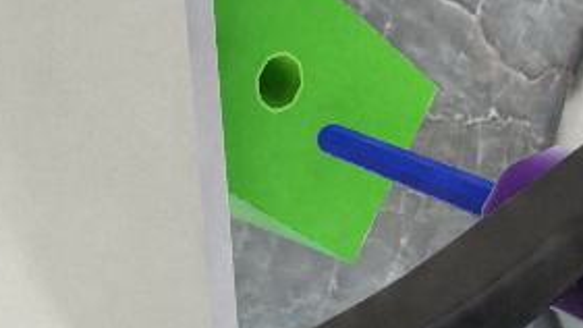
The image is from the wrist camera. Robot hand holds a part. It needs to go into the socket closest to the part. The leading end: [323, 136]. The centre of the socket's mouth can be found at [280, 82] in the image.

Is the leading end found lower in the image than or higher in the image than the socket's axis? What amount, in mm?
6.8 mm lower
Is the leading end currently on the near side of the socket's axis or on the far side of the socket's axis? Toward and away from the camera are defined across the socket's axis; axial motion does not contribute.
near side
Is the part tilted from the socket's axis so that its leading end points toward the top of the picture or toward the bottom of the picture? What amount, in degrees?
3° up
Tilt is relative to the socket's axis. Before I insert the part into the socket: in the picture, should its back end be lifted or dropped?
Lifted
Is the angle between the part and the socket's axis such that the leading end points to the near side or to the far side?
far side
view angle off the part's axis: 37°
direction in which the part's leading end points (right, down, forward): [-0.66, -0.21, 0.72]
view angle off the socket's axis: 41°
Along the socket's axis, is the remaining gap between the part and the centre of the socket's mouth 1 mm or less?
no
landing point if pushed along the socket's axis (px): [236, 110]
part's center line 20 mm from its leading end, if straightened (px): [416, 163]
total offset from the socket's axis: 10.4 mm
